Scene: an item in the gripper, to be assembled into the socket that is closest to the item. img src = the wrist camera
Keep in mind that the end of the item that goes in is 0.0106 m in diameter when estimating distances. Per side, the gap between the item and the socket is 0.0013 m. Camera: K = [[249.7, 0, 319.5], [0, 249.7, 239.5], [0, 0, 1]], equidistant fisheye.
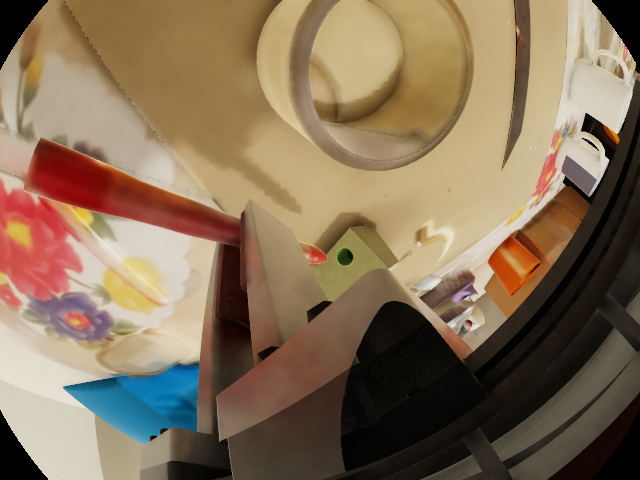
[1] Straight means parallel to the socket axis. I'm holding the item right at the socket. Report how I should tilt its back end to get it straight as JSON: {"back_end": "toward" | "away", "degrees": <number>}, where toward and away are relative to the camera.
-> {"back_end": "away", "degrees": 9}

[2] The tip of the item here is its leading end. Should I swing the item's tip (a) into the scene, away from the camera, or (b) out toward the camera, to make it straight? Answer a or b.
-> b

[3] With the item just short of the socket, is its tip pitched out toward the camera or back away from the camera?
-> Back away from the camera

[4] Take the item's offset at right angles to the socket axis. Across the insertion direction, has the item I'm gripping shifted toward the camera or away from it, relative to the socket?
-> It has shifted toward the camera.

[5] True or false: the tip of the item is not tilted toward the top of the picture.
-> True

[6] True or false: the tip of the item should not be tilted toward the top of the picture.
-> False

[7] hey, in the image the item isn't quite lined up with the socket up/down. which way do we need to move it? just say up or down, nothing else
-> down

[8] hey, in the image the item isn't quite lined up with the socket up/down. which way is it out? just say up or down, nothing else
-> up
